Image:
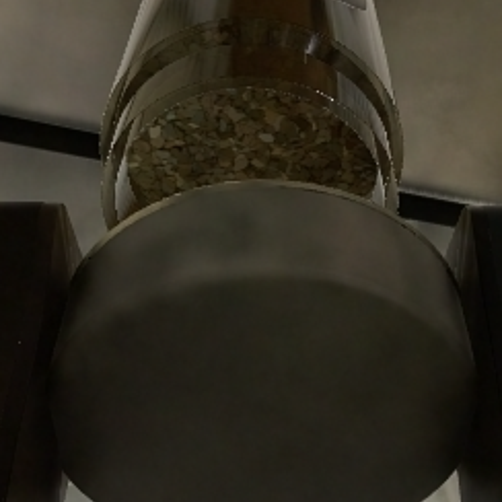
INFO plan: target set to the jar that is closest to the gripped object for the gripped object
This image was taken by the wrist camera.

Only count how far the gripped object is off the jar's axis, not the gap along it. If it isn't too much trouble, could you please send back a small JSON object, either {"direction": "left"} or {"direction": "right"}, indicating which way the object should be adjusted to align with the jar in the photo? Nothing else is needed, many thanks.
{"direction": "left"}
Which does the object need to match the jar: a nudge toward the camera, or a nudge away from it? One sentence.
It needs a nudge toward the camera.
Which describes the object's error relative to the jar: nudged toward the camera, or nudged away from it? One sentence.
It's nudged away from the camera.
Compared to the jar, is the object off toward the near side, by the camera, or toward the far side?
Toward the far side, 2 mm.
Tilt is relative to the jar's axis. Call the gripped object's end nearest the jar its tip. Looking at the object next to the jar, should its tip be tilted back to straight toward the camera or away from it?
Its tip should be tilted back away from the camera.
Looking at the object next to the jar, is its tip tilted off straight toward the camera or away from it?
Its tip is tilted off toward the camera.
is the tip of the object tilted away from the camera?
no
